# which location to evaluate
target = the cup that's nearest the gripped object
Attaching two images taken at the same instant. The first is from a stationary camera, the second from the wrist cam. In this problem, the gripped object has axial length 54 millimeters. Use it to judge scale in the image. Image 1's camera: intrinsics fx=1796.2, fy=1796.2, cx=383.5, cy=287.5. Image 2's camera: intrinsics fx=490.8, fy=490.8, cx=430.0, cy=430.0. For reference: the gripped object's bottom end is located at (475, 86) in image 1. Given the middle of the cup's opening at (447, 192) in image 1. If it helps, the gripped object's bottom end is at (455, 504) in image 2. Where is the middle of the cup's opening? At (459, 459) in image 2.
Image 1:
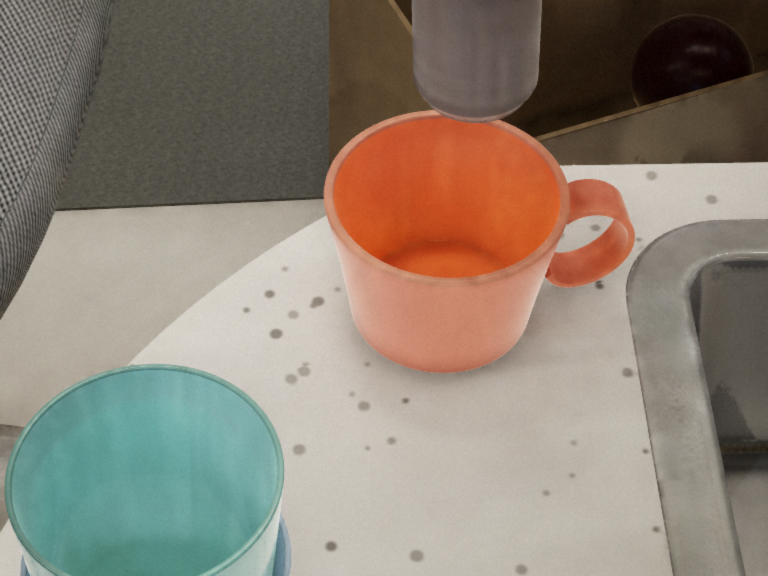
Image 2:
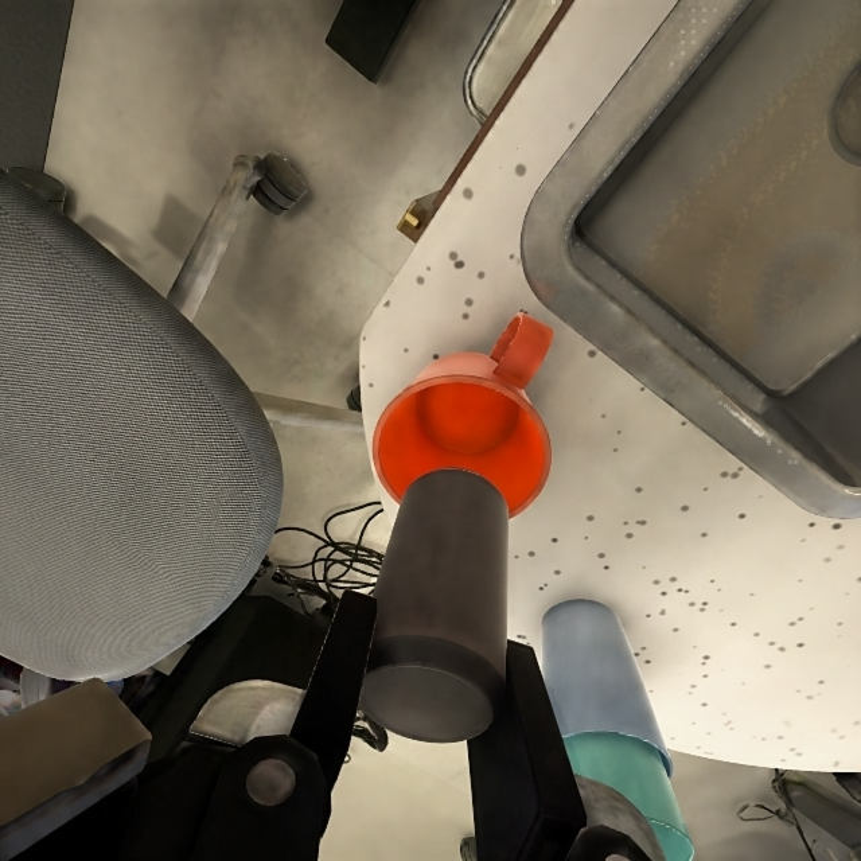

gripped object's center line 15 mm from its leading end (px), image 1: (476, 35)
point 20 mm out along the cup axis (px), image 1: (450, 130)
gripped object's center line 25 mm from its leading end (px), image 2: (444, 576)
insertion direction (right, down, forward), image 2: [0.13, -0.48, 0.87]
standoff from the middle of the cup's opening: 31 mm
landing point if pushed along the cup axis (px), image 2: (463, 445)
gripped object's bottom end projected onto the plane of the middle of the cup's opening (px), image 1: (468, 184)
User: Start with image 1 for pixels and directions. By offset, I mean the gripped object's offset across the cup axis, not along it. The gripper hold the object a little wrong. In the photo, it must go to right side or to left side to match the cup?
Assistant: Left side
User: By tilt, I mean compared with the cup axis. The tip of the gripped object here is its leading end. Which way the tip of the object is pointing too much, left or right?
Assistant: It points too much to the right.
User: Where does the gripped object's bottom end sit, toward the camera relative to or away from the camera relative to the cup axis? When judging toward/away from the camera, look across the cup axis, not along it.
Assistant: away
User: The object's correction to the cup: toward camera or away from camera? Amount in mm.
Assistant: Toward camera, 3 mm.
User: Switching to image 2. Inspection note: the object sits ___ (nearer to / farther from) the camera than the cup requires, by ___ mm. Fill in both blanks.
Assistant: Nearer to, 6 mm
